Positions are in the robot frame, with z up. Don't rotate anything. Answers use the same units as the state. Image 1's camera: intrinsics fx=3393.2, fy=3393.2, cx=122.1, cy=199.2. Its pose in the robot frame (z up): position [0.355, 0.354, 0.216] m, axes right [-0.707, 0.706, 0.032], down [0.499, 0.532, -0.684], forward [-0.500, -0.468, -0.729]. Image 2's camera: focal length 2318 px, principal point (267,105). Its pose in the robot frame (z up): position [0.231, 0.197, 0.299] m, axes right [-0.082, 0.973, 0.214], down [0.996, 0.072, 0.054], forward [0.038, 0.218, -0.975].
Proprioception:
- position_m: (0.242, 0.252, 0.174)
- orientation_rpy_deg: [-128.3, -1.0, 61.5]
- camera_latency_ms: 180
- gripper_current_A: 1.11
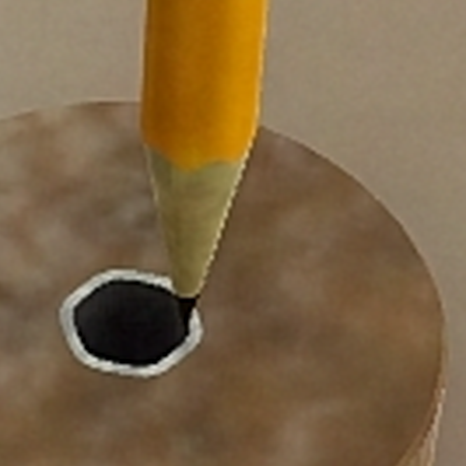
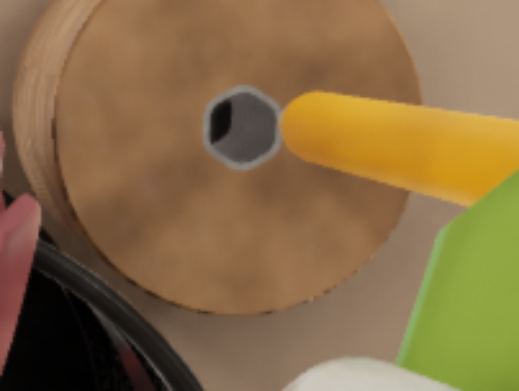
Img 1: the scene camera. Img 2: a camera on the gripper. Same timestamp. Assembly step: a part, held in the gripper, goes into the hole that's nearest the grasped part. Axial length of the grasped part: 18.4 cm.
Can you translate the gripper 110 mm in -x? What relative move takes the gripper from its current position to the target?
(-0.110, 0.000, 0.000)
